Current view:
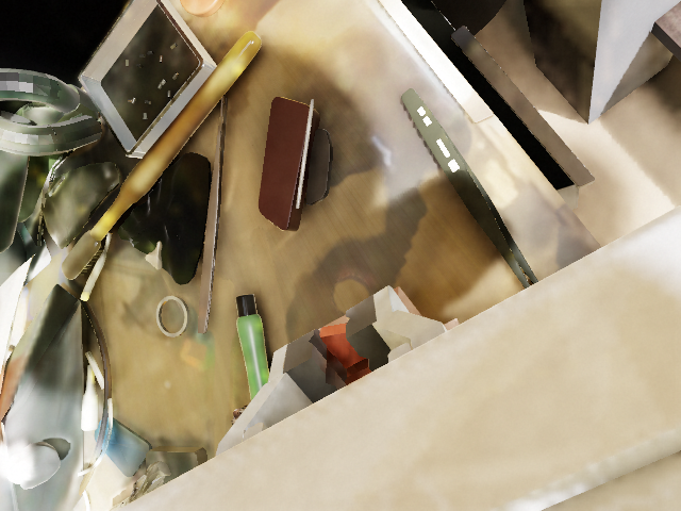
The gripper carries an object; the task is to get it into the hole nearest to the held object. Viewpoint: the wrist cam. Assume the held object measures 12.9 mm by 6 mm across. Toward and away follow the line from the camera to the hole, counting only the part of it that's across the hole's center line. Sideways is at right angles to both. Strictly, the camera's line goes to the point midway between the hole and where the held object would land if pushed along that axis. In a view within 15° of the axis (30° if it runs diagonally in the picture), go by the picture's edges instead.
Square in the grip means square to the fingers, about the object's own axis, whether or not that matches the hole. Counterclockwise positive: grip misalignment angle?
-6°
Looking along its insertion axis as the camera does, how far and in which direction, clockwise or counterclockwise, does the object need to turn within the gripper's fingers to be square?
It needs to turn 6° counterclockwise in the fingers.
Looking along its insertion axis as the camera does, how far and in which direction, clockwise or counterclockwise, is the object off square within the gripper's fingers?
It's 6° clockwise off square in the fingers.
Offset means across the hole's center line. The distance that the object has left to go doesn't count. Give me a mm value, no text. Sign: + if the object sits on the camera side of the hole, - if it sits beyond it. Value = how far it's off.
3.3
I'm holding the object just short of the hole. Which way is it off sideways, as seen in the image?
Right.
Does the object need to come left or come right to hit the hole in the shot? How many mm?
Left, 0.8 mm
